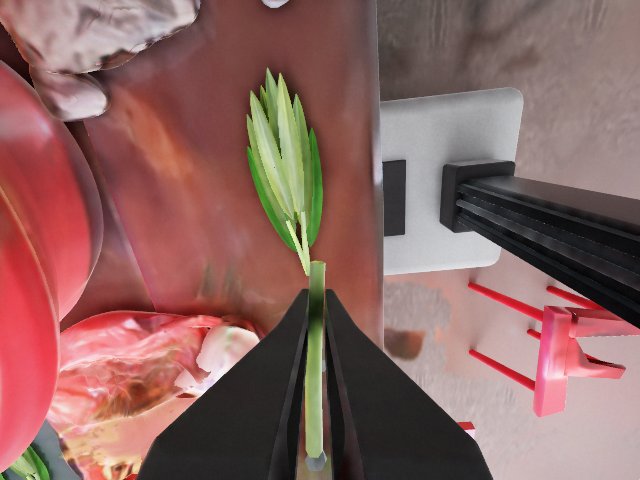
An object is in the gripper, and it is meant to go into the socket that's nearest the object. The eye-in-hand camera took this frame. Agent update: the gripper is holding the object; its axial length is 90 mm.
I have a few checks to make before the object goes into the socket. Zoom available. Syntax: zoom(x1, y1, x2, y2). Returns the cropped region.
zoom(260, 370, 370, 480)
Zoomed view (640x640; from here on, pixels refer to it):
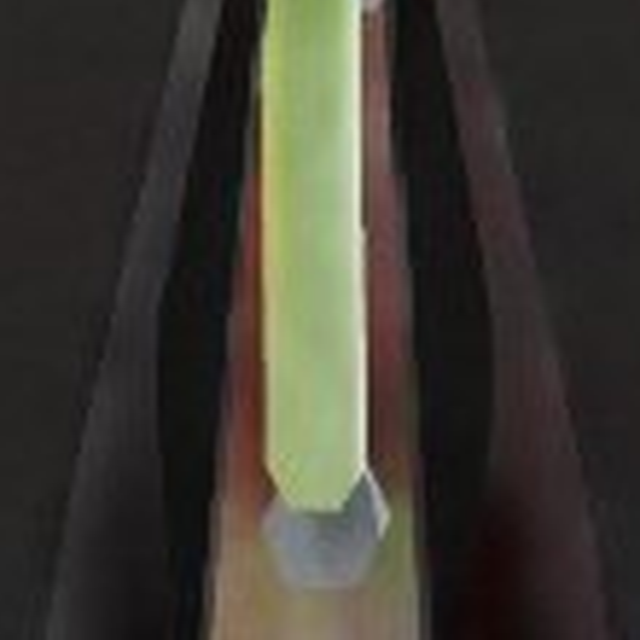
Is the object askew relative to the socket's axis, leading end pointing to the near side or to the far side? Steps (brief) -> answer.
If it were straight, the object would be seen about 32° from end-on
It's seen about 42° from end-on
Its back end leans 42 - 32 = 10° to the far side, so its leading end points to the near side
=> near side
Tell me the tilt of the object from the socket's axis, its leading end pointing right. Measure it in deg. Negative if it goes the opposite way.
-13
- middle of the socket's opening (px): (325, 519)
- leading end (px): (315, 468)
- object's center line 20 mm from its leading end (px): (319, 247)
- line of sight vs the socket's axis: 31°
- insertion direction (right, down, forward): [0.15, 0.92, 0.35]
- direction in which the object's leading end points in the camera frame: [-0.02, 0.99, 0.16]
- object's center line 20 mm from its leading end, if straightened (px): (273, 298)
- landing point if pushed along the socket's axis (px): (327, 516)
